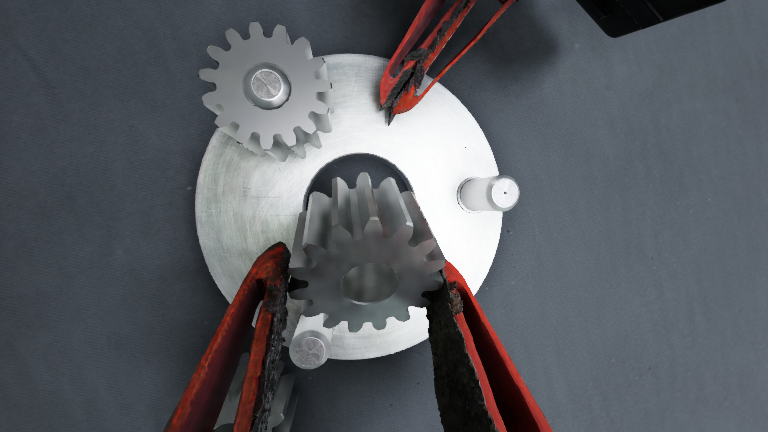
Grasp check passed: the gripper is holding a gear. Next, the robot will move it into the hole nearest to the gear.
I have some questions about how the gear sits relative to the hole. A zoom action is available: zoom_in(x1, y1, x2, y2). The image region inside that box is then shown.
zoom_in(250, 90, 480, 320)
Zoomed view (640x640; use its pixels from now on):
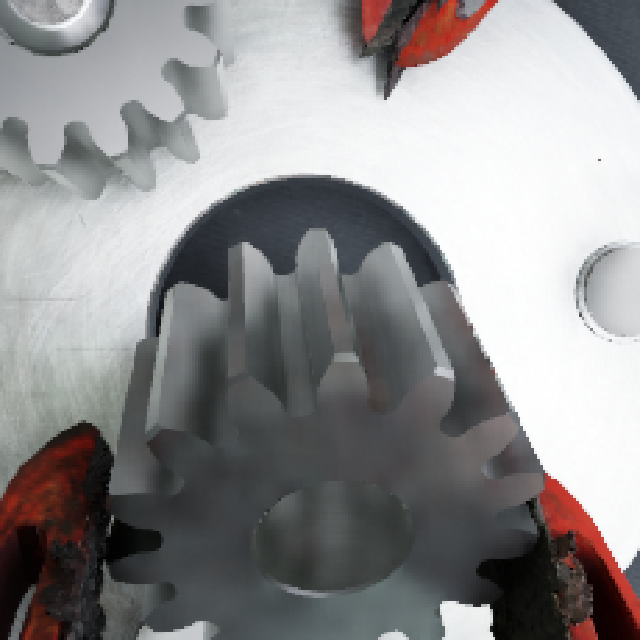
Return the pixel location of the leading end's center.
[311, 386]
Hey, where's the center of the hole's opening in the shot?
[310, 335]
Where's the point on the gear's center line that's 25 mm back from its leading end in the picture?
[333, 540]
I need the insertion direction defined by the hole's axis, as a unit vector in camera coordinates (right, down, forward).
[-0.15, -0.04, 0.99]
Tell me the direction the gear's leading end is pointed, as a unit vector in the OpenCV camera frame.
[-0.15, -0.55, 0.82]
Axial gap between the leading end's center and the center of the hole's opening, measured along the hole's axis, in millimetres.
Hard to tell from nearly end-on: roughly 21 to 35 mm. A side view would settle it.
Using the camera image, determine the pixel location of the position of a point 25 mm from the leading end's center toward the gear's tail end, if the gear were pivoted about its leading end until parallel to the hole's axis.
[330, 412]
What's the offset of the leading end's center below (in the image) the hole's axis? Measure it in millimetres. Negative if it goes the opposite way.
6
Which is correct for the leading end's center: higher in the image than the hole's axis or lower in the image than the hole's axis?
lower
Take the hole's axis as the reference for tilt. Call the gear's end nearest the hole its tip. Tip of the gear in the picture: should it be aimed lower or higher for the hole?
lower
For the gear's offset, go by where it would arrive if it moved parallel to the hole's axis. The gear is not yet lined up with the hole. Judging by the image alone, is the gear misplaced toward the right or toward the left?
Toward the left
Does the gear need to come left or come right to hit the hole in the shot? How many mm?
Right, 2 mm
